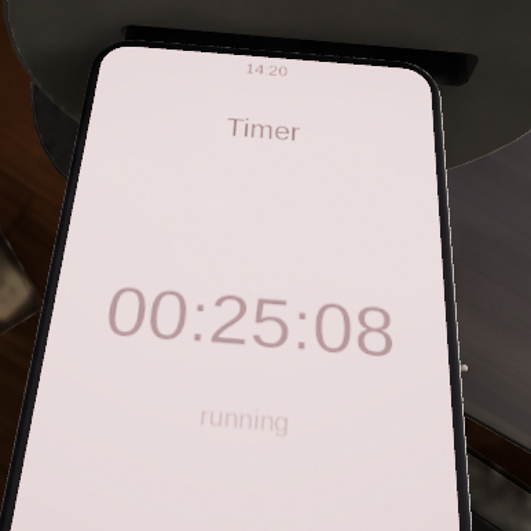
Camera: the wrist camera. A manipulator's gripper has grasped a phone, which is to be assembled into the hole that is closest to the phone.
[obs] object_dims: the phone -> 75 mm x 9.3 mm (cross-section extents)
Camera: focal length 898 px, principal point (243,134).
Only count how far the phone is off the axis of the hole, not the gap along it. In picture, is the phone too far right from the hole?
No
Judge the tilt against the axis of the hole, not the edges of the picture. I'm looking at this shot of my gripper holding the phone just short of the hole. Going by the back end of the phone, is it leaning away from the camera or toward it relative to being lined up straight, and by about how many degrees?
Toward the camera, 3°
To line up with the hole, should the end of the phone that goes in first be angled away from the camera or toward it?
toward
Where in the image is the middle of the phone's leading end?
(266,60)
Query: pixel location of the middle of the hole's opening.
(298,56)
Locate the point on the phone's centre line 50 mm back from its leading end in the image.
(253,266)
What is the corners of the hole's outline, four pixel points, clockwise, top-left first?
(119,23), (481,54), (465,86), (123,58)
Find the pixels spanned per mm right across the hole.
4.5
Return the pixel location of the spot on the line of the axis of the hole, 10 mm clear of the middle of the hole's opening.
(296,94)
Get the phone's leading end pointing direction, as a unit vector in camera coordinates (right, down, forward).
[0.06, -0.83, 0.55]
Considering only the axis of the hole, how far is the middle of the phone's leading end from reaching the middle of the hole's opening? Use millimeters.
1 mm
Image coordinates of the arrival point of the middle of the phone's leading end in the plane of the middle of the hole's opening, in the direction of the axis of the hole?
(266,55)
